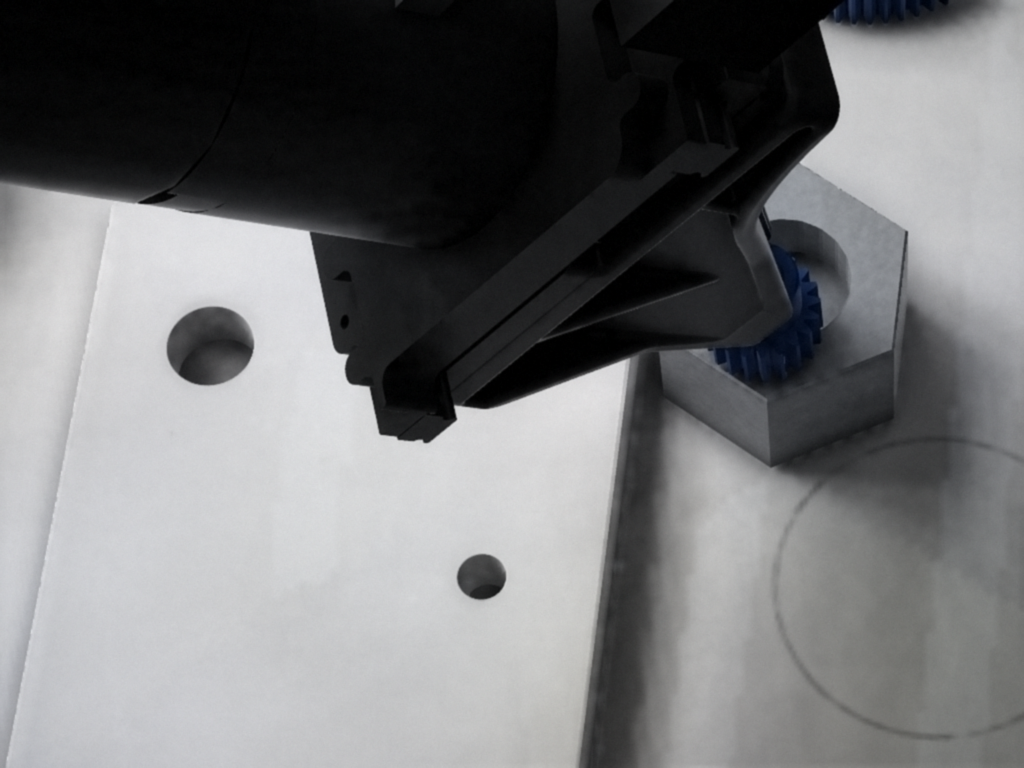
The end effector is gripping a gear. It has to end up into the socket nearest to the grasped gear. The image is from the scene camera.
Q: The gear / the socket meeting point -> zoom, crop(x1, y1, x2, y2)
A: crop(560, 190, 900, 530)
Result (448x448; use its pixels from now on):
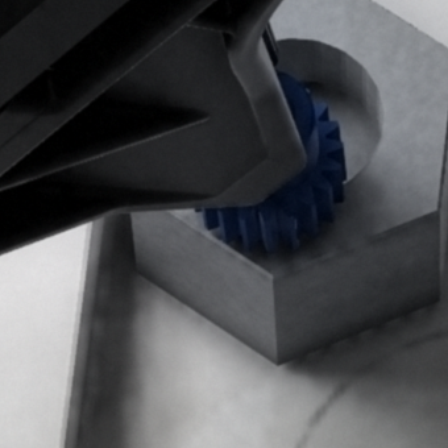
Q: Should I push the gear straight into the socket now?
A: Not yet. Shift the gear 4.1 mm to the right and 11.2 mm further from the camera. Then guide it straight in.
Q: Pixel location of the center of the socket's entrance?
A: (293, 117)
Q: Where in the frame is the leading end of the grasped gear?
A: (268, 183)
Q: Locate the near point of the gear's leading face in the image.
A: (271, 254)
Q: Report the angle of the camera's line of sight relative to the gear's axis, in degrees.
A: 26°
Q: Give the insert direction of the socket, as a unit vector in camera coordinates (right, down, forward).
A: [0.08, 0.44, 0.89]
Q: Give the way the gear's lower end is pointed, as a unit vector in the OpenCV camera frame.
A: [0.11, 0.42, 0.90]
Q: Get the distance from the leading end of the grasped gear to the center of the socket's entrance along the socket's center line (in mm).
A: 1.9 mm
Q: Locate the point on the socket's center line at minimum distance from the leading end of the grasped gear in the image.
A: (293, 111)
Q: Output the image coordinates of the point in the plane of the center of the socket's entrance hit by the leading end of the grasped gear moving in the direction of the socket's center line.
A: (268, 189)
